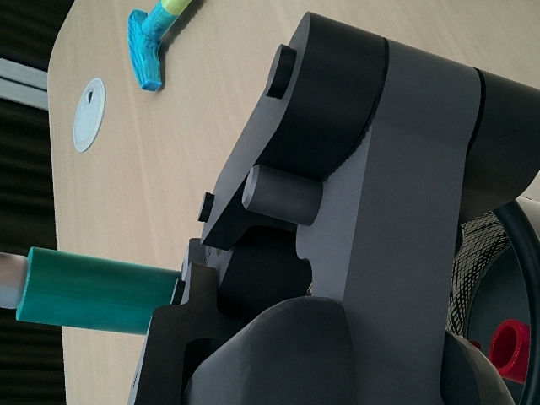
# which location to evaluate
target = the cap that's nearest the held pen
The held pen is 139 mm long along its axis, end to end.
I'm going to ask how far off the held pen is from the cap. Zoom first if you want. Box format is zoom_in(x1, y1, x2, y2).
zoom_in(440, 290, 540, 390)
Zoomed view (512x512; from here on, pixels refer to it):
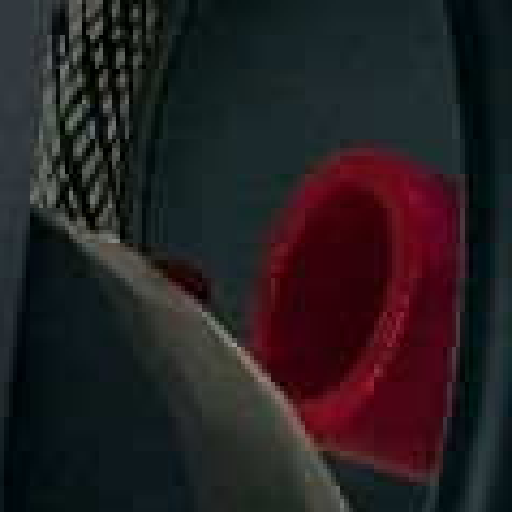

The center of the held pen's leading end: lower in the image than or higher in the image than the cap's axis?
Lower

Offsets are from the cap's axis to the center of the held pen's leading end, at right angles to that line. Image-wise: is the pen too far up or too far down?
Too far down

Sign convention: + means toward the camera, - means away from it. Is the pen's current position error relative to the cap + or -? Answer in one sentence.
The error is -.

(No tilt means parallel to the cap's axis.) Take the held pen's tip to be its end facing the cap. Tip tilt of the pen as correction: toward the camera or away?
As correction, the tip should be tilted 18° toward the camera.

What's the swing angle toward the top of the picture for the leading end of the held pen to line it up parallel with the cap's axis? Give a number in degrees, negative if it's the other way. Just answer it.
-9

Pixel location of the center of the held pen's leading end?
(200, 296)

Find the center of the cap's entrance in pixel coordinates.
(325, 290)

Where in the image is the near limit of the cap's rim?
(380, 309)

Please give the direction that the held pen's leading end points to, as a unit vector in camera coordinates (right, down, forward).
[0.89, 0.20, 0.40]

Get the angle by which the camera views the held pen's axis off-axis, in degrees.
46

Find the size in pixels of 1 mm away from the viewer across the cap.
9.0

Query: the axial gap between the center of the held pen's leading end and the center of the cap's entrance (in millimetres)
3

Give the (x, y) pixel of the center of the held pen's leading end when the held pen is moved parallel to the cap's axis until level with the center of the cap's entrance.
(254, 315)

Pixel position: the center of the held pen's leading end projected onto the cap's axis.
(269, 270)

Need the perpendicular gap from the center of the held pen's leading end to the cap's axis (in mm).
7
